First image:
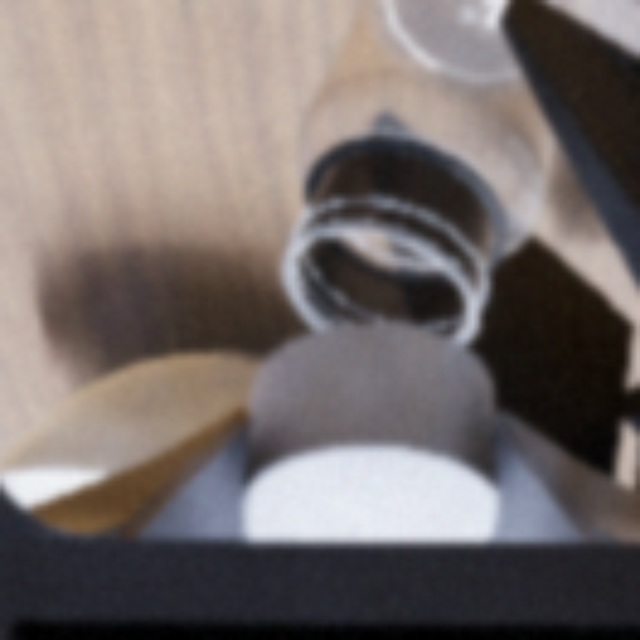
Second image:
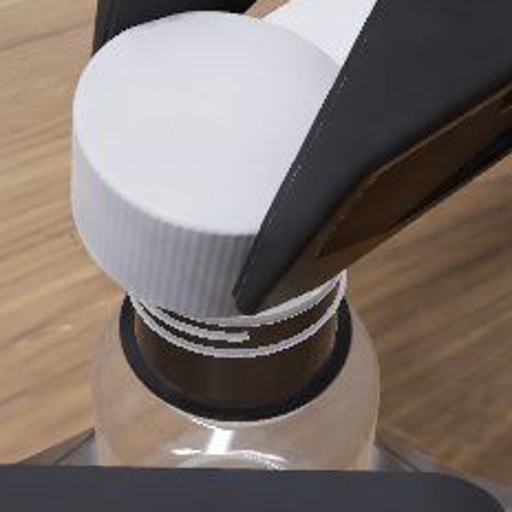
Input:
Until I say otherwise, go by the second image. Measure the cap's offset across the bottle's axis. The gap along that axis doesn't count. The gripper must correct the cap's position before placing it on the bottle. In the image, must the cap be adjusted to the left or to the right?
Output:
To the right
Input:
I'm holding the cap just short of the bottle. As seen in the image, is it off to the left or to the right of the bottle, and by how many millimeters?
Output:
To the left, 4 mm
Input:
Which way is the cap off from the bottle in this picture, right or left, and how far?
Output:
Left, 4 mm
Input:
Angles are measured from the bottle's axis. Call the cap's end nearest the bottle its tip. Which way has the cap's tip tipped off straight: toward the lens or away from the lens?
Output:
Away from the lens, by 13°.
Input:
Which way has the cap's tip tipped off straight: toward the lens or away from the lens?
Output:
Away from the lens, by 13°.
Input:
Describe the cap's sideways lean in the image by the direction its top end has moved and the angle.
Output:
Right, 7°
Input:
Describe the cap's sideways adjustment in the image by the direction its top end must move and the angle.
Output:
Left, 7°
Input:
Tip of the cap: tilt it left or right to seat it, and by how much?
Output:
Right by 7°
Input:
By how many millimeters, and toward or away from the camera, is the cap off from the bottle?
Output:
6 mm toward the camera.
